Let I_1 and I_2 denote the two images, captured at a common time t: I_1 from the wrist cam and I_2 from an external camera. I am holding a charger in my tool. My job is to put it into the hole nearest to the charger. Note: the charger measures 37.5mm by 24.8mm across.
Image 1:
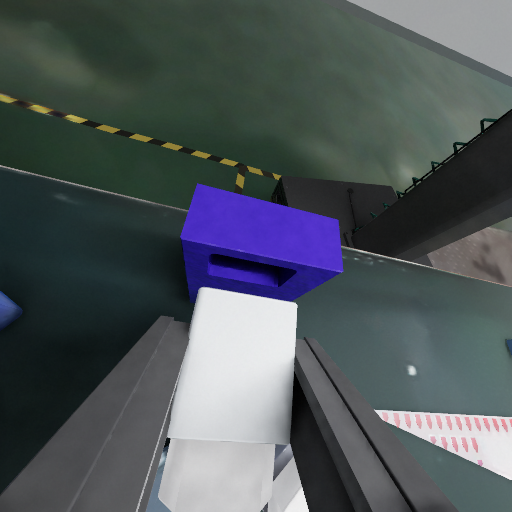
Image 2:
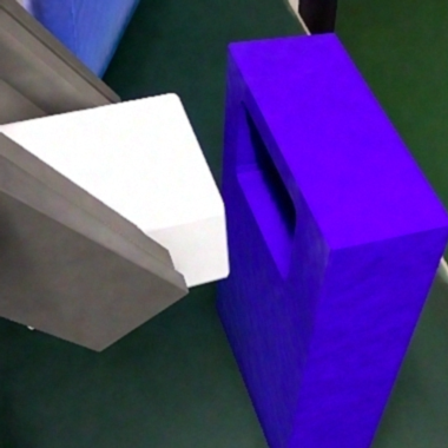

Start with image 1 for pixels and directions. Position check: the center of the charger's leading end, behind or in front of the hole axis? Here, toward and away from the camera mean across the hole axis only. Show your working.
Image 1: leading end at (245, 299), hole at (249, 272)
Image 2: leading end at (203, 184), hole at (263, 190)
Let g be the gap along the axis, d the offset away from image 1's camera, and s the offset to the right in image 1
s ≈ -0.2 mm
In image 1 it looks 11.2 mm out along the axis: 0.93 g + 0.38 d = 11.2
In image 2 it looks -3.7 mm across the axis (down is positive): 0.79 d + 0.61 s = -3.7
Solving: g = 13.9 mm, d = -4.5 mm
=> in front

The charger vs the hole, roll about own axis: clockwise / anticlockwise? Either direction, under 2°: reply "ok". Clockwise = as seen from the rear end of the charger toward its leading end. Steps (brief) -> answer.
Across its leading end, its midline runs from (199, 291) to (288, 306)
Matched to the hole, that would run from (199, 291) to (287, 306)
So it's rolled about 1° anticlockwise
=> ok

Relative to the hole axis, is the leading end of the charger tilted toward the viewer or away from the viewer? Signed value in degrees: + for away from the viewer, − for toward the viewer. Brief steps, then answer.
Leading end at (245, 299)
50 mm back along its center line: (222, 453)
If it were straight, that would be at (225, 460)
The difference has a component of 5.8 px away from the viewer
At about 1.34 px/mm, that's 5.8 / 1.34 = 4.3 mm
Its rear end leans asin(4.3 / 50) = 5° that way, so its leading end points toward the viewer
=> -5

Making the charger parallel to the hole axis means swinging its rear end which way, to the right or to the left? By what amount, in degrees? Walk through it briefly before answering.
Leading end at (245, 299)
50 mm back along its center line: (222, 453)
If it were straight, that would be at (225, 460)
The difference has a component of 3.1 px to the left
At about 3.19 px/mm, that's 3.1 / 3.19 = 1.0 mm
Its rear end leans asin(1.0 / 50) = 1° that way, so its leading end points to the right
=> 1° right
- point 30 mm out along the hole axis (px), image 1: (240, 342)
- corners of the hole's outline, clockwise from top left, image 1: (209, 252), (299, 270), (278, 287), (207, 274)
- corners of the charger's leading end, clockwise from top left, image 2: (175, 87), (225, 205), (231, 281), (185, 167)
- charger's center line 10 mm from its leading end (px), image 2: (158, 194)
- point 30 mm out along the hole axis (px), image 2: (132, 213)
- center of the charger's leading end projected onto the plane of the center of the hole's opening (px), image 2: (263, 174)
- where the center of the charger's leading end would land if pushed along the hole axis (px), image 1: (249, 268)

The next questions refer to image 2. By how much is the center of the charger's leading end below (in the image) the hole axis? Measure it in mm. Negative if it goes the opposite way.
-3.7

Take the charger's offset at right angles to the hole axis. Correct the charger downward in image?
Yes
